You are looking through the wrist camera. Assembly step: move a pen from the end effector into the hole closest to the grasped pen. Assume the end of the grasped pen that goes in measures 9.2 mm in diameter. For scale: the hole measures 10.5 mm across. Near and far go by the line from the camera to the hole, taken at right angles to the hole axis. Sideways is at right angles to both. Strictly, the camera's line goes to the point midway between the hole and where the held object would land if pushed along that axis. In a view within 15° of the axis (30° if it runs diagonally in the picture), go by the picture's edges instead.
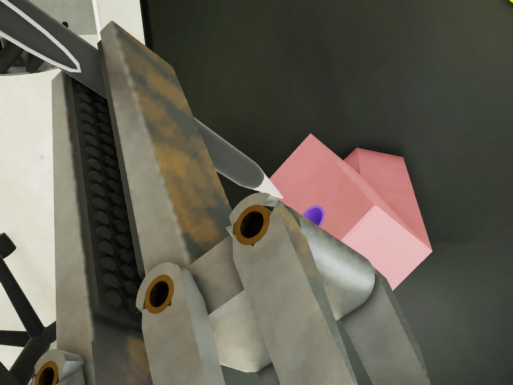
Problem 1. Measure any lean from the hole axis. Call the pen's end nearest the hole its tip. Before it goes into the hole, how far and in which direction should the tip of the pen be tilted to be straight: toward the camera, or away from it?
11° toward the camera
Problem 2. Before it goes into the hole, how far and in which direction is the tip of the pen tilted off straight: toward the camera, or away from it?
11° away from the camera
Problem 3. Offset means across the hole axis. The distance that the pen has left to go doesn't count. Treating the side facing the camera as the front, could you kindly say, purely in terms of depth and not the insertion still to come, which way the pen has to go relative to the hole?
Toward the back
